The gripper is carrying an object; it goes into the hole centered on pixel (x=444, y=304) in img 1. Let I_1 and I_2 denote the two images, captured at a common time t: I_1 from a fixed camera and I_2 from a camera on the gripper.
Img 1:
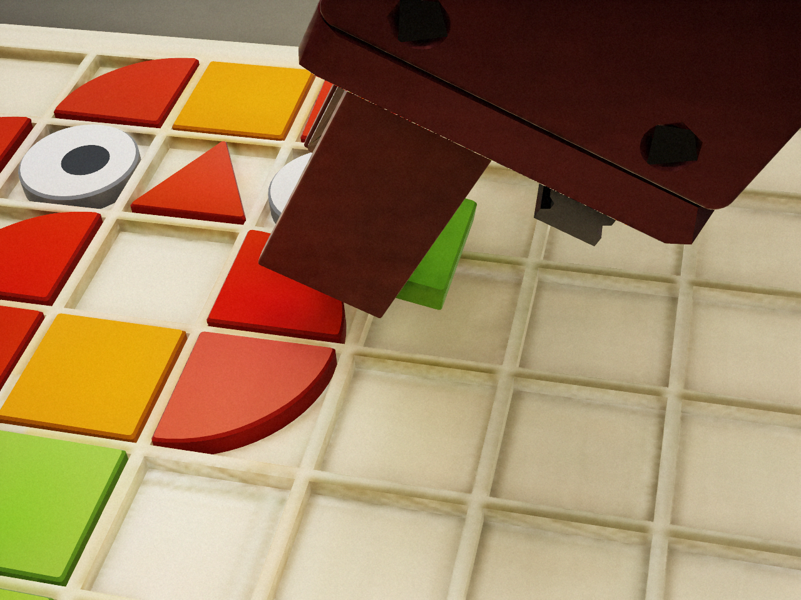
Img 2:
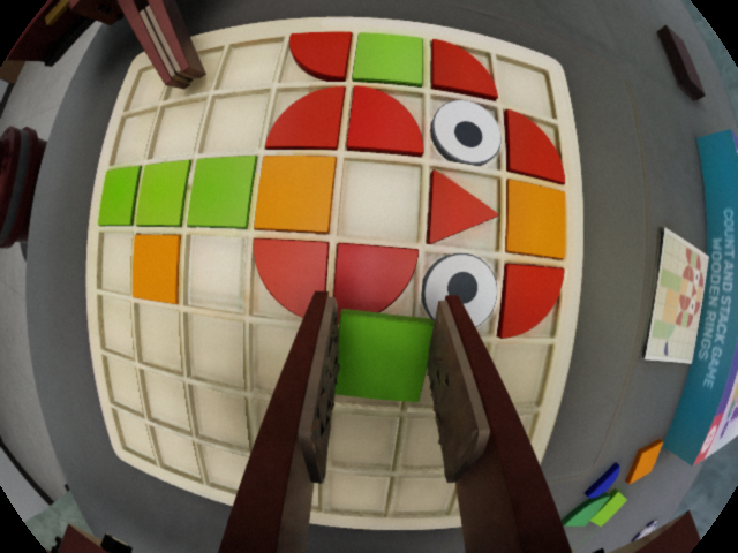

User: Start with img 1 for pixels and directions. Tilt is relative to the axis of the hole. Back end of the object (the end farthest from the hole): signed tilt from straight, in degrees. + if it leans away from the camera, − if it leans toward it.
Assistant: -2°
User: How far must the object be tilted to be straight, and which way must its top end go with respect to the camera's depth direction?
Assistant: 2 degrees, top end away from the camera
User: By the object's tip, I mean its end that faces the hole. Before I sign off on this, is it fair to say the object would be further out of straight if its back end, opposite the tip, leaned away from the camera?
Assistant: No
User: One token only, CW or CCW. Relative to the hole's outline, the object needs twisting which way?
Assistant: CCW
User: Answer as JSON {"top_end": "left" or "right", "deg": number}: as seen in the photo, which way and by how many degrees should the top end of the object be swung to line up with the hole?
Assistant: {"top_end": "left", "deg": 9}
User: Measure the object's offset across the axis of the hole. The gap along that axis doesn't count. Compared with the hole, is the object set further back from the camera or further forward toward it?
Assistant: Further back
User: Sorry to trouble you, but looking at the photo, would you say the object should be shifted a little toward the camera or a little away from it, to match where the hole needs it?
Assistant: toward
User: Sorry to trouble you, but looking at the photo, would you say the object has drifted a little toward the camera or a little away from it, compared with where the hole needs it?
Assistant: away
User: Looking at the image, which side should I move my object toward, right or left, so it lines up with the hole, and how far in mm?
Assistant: Right, 9.3 mm
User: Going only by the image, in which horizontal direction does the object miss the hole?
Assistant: Leftward
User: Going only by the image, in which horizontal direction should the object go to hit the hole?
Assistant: Rightward
